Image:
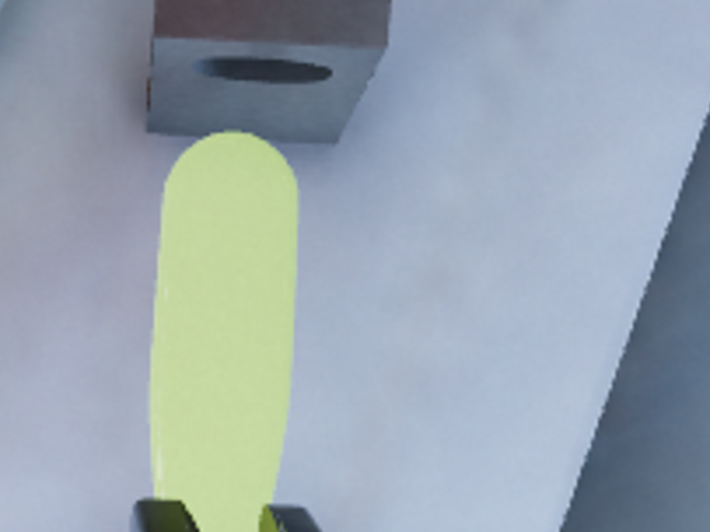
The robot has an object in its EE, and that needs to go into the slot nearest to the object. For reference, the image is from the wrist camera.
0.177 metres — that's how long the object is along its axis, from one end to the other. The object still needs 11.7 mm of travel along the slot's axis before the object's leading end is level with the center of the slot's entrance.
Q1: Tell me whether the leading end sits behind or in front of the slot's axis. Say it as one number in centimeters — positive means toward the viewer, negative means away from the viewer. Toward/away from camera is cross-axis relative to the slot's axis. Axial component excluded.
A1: 0.17
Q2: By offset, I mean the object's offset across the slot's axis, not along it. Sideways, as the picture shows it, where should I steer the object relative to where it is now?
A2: Further right
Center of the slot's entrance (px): (260, 70)
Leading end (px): (235, 133)
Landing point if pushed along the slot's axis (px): (241, 65)
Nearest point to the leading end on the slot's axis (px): (255, 138)
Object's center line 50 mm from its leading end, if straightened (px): (209, 435)
